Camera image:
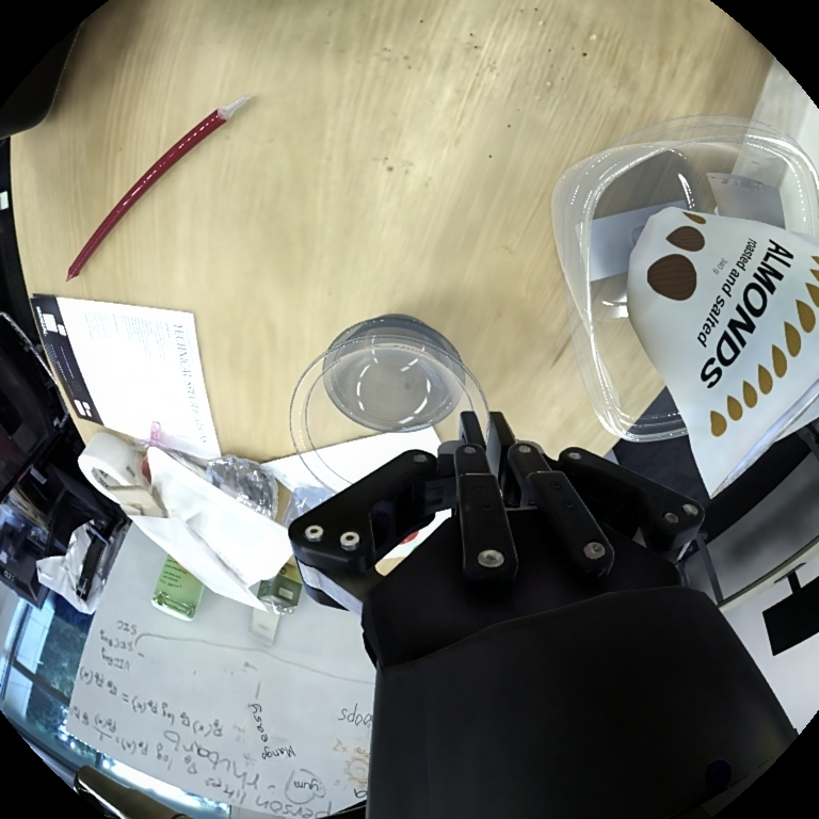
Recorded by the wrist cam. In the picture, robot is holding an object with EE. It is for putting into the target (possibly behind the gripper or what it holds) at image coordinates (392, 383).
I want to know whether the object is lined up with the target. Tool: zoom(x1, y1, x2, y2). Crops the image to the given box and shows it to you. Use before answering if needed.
zoom(250, 210, 580, 540)
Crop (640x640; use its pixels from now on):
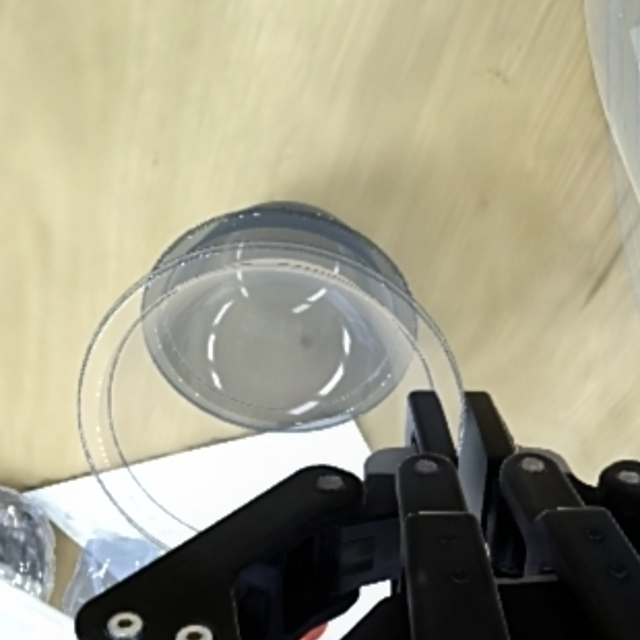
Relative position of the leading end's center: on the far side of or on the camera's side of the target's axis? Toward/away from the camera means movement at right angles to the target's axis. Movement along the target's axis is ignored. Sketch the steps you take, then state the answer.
Leading end at (281, 347), target at (276, 337)
Gap along the axis ≈ 19.4 mm
Pushed straight in, it lands at (286, 310)
Its miss has a component of 27.3 px towards the camera
Scale that way ≈ 2.34 px/mm
Offset = 27.3 / 2.34 = 11.7 mm
So: camera's side
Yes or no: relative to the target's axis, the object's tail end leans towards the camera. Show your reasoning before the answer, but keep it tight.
If it were straight, the object would be seen about 39° from end-on
It's seen about 25° from end-on
Its tail end leans 39 - 25 = 14° towards the camera, so its leading end points away from the camera
So: yes
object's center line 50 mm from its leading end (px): (268, 431)
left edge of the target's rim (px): (155, 320)
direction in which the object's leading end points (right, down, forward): [0.03, -0.47, 0.88]
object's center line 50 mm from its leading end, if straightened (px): (264, 469)
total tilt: 15°
